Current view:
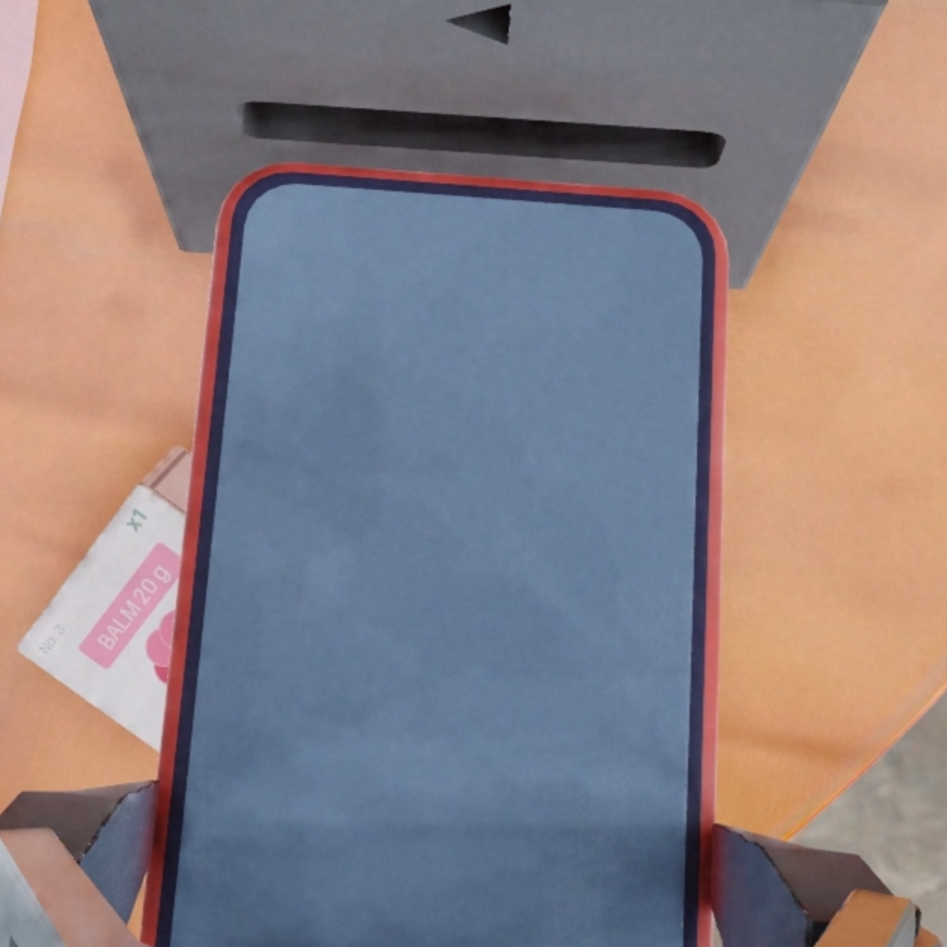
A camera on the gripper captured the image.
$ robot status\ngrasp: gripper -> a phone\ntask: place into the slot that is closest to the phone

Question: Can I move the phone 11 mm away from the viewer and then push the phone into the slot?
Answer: Yes. It's already straight, so go ahead.

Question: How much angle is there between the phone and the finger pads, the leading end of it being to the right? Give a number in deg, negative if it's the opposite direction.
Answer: 0

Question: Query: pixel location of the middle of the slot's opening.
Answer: (480, 135)

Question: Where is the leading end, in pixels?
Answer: (476, 186)

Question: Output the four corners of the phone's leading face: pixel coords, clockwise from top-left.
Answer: (259, 154), (696, 187), (684, 216), (264, 185)

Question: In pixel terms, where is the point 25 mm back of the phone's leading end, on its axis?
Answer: (466, 337)

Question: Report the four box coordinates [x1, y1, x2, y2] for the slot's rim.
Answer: [234, 99, 729, 169]

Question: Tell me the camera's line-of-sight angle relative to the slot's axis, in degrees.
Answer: 62 degrees

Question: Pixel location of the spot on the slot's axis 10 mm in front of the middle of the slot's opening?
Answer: (476, 191)

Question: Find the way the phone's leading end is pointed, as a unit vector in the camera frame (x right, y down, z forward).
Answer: [0.07, -0.97, 0.24]

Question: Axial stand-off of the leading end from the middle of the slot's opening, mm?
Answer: 15 mm

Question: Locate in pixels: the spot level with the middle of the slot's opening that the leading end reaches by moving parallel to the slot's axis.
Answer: (482, 101)
